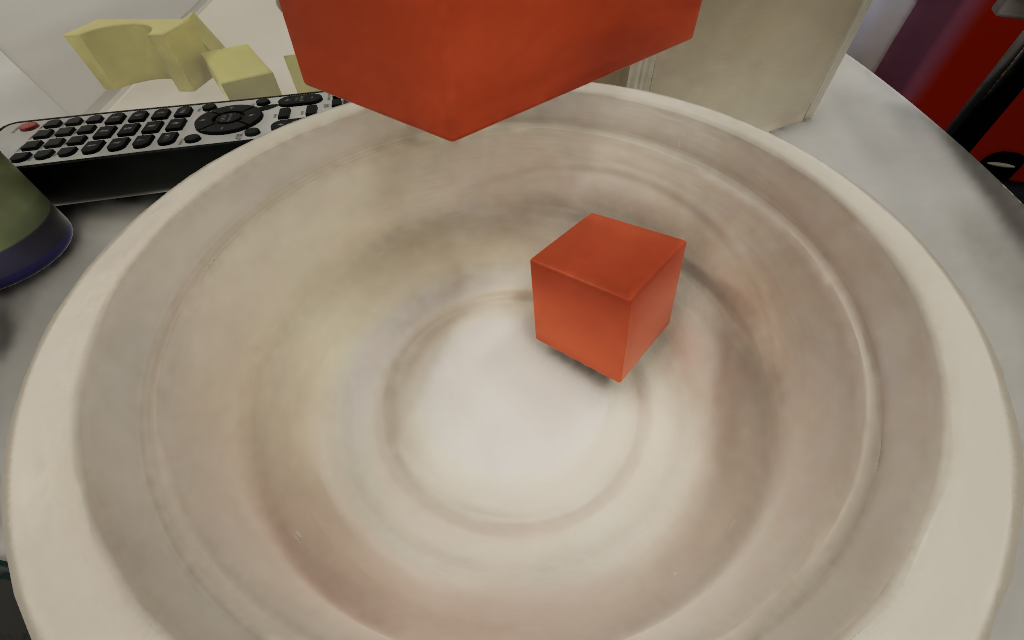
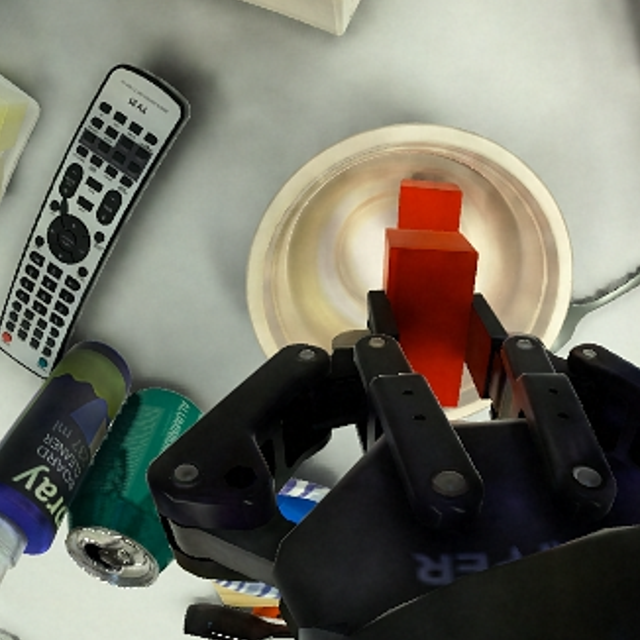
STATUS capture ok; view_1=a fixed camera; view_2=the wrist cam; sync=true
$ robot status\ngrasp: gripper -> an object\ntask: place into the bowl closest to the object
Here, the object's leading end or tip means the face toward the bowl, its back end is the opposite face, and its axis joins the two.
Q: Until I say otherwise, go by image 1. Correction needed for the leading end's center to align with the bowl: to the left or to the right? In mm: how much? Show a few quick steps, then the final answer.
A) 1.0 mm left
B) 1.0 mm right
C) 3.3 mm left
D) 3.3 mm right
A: Leading end at (525, 59), bowl at (507, 239)
Gap along the axis ≈ 27.7 mm
Pushed straight in, it lands at (523, 208)
Its miss has a component of 16.8 px to the right
Scale that way ≈ 5.02 px/mm
Offset = 16.8 / 5.02 = 3.3 mm
Final answer: C
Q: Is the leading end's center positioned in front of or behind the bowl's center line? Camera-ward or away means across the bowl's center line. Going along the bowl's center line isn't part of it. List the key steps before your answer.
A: Image 1: leading end at (525, 59), bowl at (507, 239)
Image 2: leading end at (417, 303), bowl at (415, 297)
Let g be the gap along the axis, d the offset away from image 1's camera, and s the offset to the right in image 1
s ≈ 3.3 mm
In image 1 it looks 27.6 mm out along the axis: 0.78 g + 0.63 d - 0.02 s = 27.6
In image 2 it looks 2.7 mm out along the axis: 0.43 g - 0.85 d - 0.29 s = 2.7
Solving: g = 27.6 mm, d = 9.7 mm
Final answer: Behind
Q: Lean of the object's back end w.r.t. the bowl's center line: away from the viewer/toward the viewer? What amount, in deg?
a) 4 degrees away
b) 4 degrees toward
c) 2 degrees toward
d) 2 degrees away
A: a
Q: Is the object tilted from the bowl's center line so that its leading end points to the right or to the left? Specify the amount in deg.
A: 1 degree left
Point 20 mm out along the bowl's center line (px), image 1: (504, 137)
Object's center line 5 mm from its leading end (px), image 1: (525, 21)
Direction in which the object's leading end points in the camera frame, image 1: [0.00, 0.70, 0.71]
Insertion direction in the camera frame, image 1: [0.01, 0.65, 0.76]
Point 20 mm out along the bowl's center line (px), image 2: (422, 316)
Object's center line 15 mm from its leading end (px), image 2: (422, 318)
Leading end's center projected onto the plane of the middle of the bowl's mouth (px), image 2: (409, 277)
